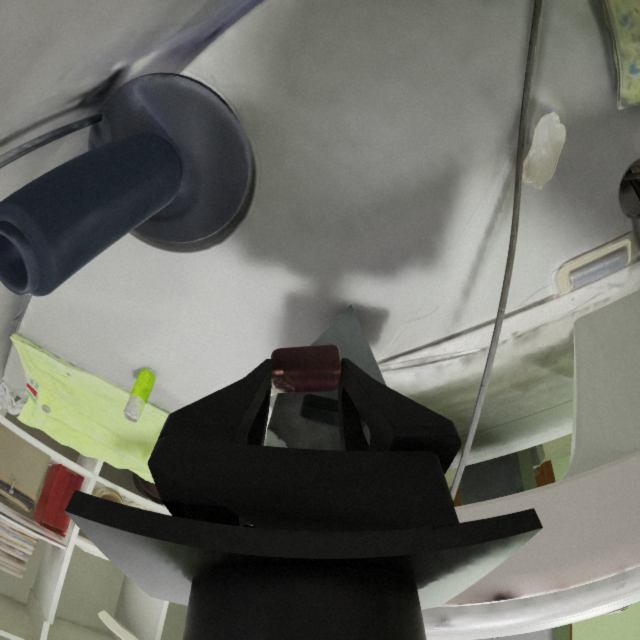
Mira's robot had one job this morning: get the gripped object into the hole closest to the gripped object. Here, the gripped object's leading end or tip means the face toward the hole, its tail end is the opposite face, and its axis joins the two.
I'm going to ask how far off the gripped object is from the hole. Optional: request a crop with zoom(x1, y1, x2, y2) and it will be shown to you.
zoom(200, 280, 430, 510)
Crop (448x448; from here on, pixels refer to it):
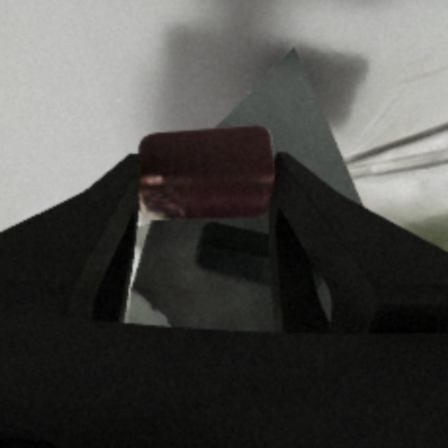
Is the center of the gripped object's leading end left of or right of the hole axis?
Left
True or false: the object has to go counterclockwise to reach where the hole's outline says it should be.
False.
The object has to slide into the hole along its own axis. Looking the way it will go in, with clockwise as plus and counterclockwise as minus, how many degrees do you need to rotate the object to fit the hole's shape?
+13°
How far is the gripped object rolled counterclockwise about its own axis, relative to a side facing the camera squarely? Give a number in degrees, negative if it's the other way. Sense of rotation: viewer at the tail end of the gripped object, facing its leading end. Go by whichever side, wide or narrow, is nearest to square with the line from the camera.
-6
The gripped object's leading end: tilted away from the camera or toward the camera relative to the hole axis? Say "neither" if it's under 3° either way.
Away
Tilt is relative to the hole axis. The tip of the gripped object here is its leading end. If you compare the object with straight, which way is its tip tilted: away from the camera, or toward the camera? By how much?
Away from the camera, 10 degrees
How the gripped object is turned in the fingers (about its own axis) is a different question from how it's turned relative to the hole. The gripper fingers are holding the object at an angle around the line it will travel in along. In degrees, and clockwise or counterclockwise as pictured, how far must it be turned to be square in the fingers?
4 degrees, clockwise
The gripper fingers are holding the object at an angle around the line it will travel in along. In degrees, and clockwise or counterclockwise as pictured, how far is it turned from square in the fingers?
4 degrees, counterclockwise
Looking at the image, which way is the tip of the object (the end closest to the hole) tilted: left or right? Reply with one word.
right
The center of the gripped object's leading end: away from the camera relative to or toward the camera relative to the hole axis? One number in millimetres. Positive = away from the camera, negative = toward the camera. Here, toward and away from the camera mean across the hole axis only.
4.3
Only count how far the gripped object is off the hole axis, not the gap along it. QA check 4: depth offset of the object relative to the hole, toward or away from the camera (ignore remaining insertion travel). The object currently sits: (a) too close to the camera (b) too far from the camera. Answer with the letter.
b
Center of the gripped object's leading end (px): [204, 196]
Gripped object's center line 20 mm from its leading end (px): [199, 157]
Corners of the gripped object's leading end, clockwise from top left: [144, 175], [263, 168], [268, 218], [143, 224]
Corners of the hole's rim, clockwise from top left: [203, 218], [324, 245], [319, 296], [191, 269]
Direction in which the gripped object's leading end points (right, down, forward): [0.03, 0.60, 0.80]
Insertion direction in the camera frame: [-0.15, 0.70, 0.70]
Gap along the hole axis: 14.1 mm
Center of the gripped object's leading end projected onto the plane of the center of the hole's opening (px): [198, 225]
